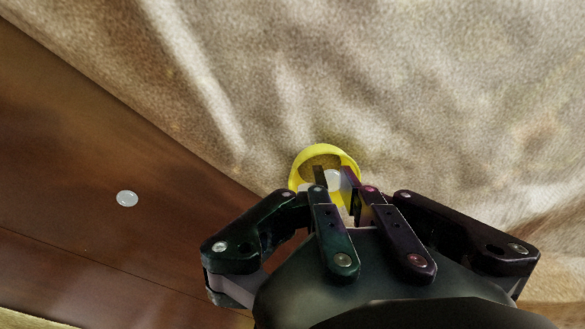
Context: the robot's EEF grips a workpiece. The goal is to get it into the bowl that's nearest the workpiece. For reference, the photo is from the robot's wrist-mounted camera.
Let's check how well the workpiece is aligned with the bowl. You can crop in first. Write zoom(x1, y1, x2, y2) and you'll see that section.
zoom(260, 120, 390, 250)
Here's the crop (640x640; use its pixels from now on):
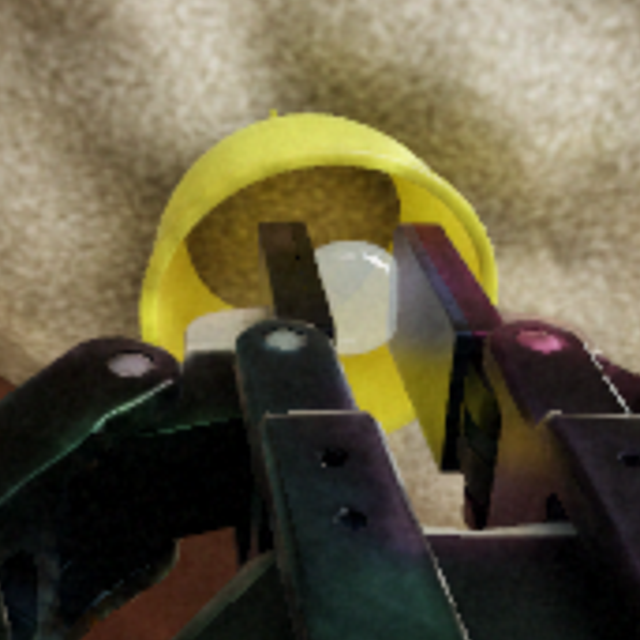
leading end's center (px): (344, 289)
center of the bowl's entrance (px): (319, 314)
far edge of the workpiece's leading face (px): (359, 337)
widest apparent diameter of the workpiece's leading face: 115 px
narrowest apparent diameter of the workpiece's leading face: 100 px
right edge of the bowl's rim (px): (480, 264)
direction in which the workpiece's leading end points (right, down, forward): [-0.01, -0.36, 0.93]
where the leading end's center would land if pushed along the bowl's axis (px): (341, 281)

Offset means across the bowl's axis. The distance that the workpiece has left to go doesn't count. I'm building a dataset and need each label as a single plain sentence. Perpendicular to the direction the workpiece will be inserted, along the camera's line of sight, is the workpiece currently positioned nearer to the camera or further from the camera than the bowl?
It is positioned nearer to the camera.

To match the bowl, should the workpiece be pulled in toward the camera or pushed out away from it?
Pushed out

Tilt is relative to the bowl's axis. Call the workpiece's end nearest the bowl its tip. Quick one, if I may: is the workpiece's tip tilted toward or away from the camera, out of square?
Away

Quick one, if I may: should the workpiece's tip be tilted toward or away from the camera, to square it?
Toward
